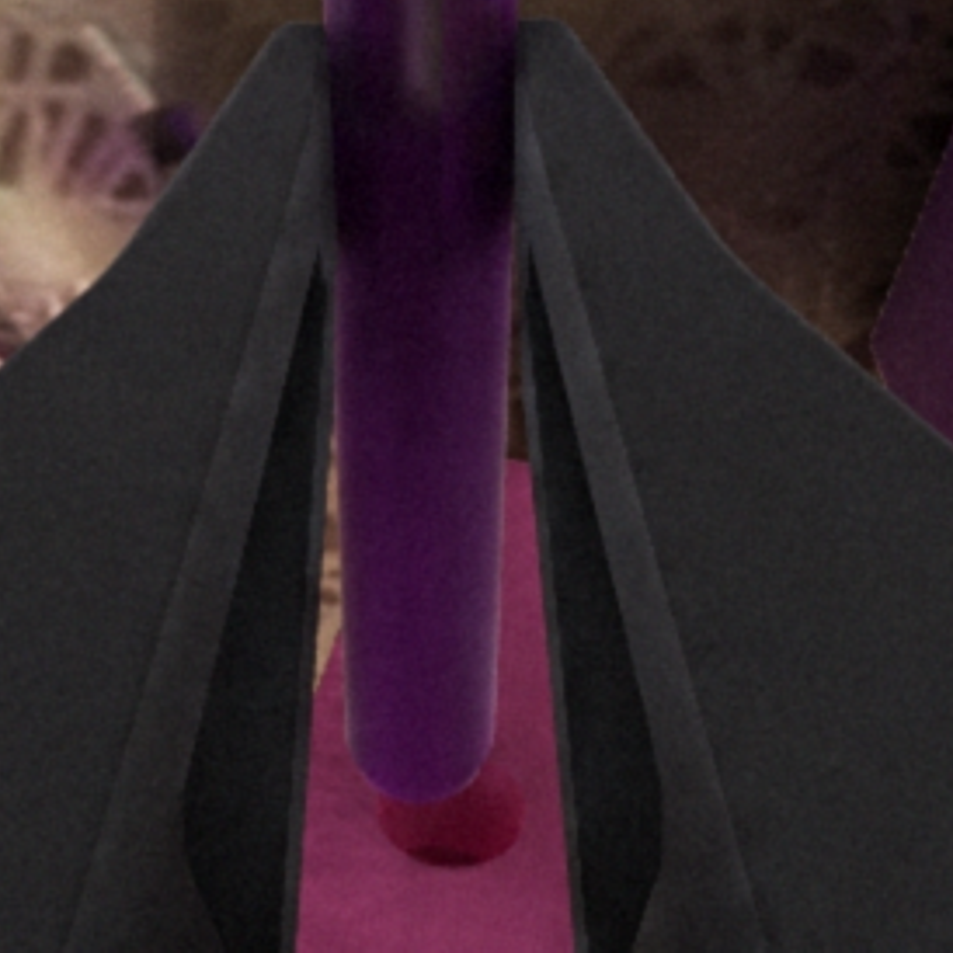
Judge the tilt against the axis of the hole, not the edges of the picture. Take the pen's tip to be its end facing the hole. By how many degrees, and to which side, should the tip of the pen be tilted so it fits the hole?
4° to the left

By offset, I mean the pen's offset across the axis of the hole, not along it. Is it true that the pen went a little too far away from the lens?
No

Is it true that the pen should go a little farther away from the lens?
Yes

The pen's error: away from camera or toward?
Toward the camera.

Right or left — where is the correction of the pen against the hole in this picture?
Right

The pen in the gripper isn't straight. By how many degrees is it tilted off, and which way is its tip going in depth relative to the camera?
2°, tip toward the camera

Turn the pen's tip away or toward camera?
away

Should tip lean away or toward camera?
away
